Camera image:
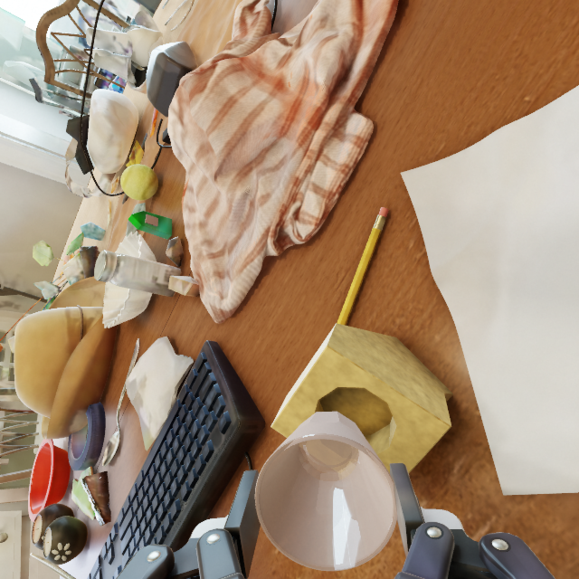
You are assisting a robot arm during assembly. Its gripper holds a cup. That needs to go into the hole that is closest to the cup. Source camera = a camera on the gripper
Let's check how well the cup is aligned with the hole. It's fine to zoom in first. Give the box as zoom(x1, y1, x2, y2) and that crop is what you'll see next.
zoom(200, 319, 460, 579)
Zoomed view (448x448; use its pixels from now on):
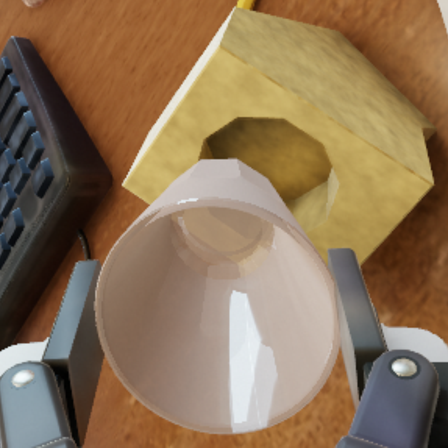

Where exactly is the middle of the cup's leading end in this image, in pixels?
[222, 210]

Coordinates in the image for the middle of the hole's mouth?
[264, 180]

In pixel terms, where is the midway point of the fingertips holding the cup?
[217, 276]

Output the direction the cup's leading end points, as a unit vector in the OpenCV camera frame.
[0.12, -0.08, 0.99]

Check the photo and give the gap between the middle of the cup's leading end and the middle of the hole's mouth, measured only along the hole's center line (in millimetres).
16.1 mm

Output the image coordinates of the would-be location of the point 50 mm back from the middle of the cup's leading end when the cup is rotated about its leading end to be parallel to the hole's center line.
[192, 329]

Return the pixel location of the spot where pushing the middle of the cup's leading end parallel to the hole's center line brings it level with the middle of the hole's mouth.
[230, 182]

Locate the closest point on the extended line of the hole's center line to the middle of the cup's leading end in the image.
[259, 209]

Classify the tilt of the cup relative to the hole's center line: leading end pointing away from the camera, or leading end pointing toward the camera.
away

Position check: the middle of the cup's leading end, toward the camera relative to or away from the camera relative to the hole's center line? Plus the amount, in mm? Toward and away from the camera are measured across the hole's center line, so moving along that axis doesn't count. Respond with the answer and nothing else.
away, 4.2 mm

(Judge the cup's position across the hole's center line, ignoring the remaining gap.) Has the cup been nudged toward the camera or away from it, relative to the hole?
Away from it

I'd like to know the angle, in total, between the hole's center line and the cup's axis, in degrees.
12.2°
